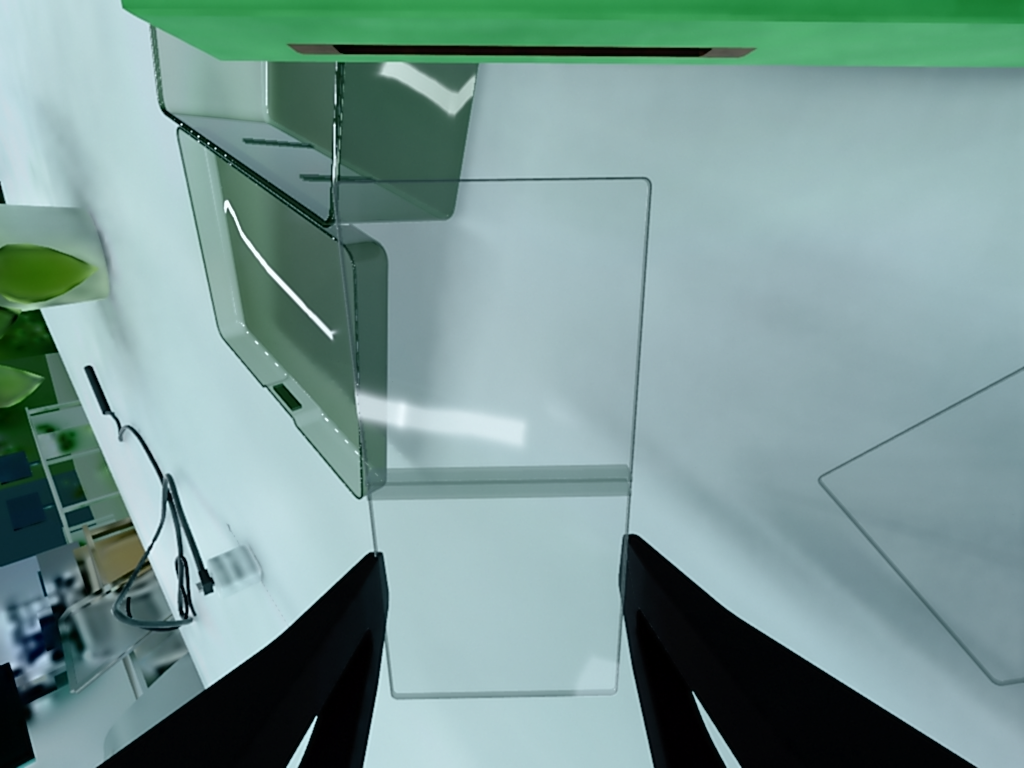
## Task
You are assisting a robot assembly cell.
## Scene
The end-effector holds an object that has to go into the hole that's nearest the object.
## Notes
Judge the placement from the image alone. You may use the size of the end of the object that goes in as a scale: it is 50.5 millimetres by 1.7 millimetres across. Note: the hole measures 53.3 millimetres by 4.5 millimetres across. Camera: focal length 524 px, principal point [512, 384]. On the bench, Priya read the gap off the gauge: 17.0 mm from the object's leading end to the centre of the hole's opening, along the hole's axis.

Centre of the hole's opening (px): [523, 51]
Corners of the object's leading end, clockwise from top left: [330, 180], [653, 176], [650, 176], [333, 181]
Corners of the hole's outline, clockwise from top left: [333, 45], [713, 48], [701, 56], [342, 53]
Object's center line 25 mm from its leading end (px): [495, 333]
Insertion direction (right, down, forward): [0.00, -0.95, -0.32]
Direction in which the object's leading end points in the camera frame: [-0.01, -0.95, -0.32]
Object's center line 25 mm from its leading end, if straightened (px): [493, 333]
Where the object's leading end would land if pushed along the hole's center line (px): [491, 54]

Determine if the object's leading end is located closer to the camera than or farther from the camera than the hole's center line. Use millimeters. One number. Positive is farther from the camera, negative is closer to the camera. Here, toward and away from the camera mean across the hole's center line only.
2.1

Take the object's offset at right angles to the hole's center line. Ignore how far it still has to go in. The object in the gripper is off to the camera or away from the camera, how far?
Away from the camera, 2.1 mm.

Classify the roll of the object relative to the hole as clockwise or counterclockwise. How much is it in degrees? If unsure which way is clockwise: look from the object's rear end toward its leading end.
0.6 degrees counterclockwise

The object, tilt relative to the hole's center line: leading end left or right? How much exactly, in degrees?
0.9 degrees left

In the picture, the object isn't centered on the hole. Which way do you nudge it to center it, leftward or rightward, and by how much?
Rightward, 4.7 mm

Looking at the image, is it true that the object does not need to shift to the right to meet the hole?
No
